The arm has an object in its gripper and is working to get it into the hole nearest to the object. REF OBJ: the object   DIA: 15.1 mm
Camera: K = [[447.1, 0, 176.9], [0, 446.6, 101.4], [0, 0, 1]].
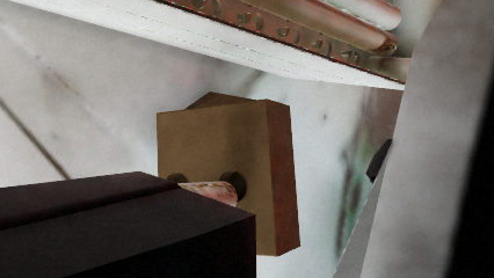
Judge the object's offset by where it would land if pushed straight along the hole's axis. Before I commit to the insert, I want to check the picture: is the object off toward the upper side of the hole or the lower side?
It's off toward the lower side in the picture.
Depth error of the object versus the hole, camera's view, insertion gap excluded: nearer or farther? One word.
nearer
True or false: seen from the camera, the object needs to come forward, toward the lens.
False
